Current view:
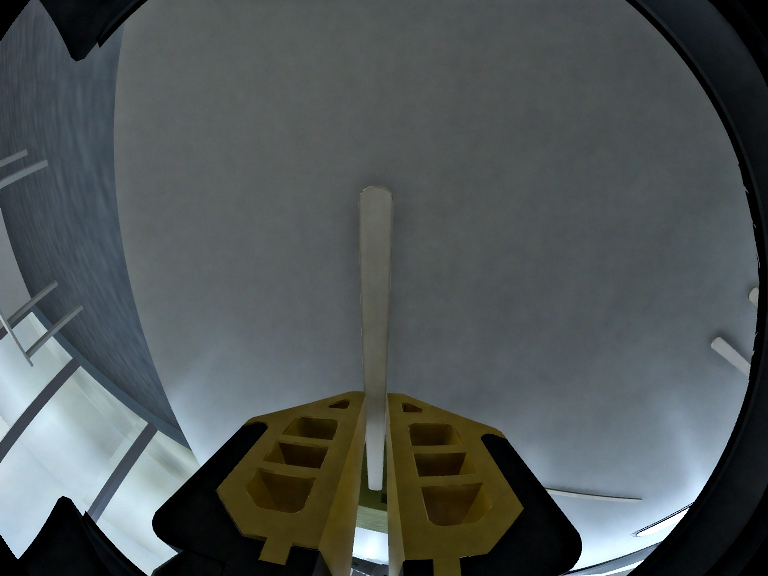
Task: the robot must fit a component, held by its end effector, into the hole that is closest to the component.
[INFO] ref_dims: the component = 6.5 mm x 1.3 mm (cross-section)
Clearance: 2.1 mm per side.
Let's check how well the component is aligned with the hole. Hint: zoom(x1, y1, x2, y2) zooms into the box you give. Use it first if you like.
zoom(330, 450, 430, 550)
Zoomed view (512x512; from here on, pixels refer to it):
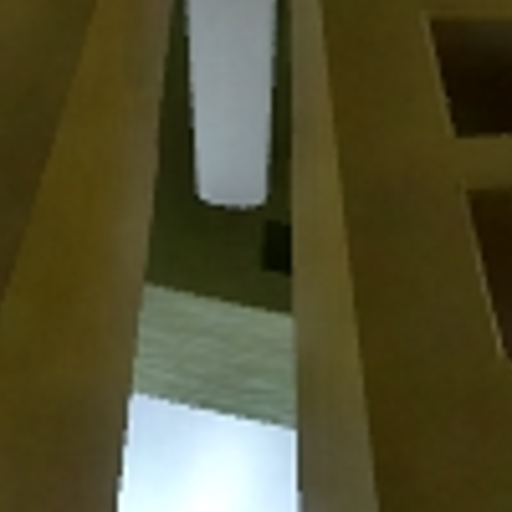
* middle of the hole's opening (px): (306,253)
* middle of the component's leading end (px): (232,201)
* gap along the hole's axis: 7.1 mm
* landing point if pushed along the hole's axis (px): (232,224)
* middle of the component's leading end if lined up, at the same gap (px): (308,231)
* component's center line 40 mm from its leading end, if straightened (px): (229,28)

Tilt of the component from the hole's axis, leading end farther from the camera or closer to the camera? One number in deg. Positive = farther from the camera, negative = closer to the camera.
0

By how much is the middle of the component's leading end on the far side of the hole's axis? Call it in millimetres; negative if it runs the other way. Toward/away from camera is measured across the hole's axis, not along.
2.9
